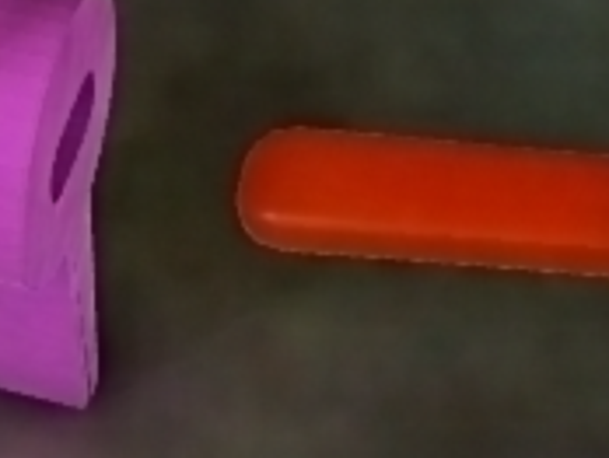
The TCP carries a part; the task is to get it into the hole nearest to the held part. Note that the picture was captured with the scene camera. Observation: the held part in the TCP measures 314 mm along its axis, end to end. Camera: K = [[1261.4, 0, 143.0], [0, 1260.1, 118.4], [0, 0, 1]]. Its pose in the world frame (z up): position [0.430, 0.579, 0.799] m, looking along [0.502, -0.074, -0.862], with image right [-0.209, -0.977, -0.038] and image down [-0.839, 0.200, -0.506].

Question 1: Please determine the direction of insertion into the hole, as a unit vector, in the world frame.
[0.46, 0.89, 0.00]
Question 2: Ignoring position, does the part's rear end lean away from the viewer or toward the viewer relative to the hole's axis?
Toward
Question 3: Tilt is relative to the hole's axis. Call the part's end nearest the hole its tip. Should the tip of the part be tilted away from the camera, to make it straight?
No
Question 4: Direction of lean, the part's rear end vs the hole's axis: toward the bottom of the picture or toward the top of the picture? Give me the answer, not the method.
Up
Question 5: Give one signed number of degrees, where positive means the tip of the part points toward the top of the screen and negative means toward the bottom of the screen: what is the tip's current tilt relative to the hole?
-7.3
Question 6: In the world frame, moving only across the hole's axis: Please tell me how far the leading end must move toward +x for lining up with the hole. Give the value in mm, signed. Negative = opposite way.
-2.3
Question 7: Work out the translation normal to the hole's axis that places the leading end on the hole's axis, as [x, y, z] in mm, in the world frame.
[-2.3, 1.2, 7.8]
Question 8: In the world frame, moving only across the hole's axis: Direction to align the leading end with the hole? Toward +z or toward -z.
+z
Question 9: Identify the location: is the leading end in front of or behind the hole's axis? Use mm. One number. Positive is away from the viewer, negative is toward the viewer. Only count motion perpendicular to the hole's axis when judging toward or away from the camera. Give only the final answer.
8.1
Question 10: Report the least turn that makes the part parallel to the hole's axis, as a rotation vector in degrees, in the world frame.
[8, -4, -3]
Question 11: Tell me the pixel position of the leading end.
(243, 183)
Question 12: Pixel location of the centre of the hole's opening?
(73, 136)
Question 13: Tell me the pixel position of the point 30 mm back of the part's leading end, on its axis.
(485, 204)
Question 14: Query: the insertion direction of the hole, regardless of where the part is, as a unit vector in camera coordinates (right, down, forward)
[-0.97, -0.20, 0.16]
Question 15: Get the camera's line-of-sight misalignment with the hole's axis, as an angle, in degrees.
77.7°
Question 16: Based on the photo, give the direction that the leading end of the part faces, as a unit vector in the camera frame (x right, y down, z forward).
[-0.96, -0.07, 0.27]
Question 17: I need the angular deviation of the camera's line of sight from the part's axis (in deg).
79.1°
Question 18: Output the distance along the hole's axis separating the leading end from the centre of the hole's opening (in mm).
21.2 mm
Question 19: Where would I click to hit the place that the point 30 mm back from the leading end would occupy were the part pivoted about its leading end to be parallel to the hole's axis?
(479, 235)
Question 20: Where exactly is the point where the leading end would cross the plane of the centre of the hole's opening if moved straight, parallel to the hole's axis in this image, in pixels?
(84, 149)
